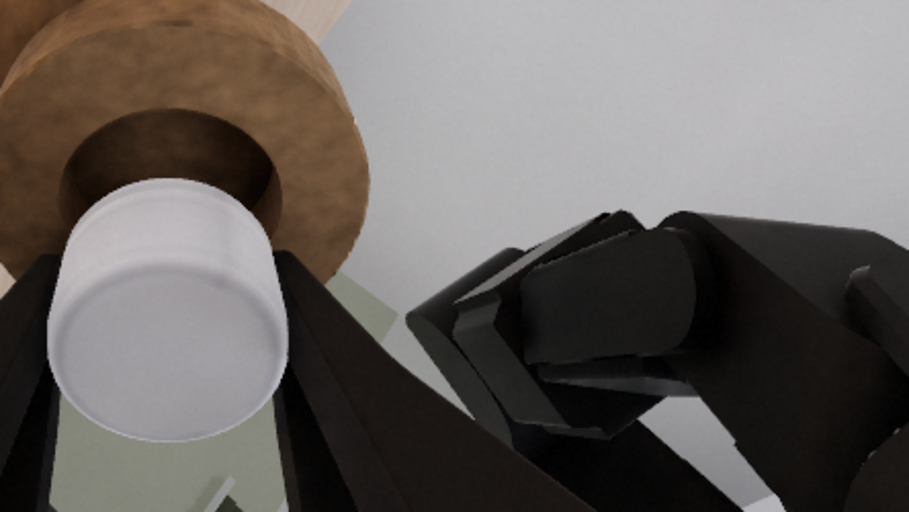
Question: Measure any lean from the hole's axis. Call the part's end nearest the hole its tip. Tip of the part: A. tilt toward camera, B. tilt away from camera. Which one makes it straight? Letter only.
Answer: A

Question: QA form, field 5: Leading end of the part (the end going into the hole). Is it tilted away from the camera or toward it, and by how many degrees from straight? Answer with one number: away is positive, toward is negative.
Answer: 6°

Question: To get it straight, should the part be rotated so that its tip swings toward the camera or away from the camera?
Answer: Toward the camera

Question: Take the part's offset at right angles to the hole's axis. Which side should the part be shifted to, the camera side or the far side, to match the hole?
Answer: The camera side, 9 mm.
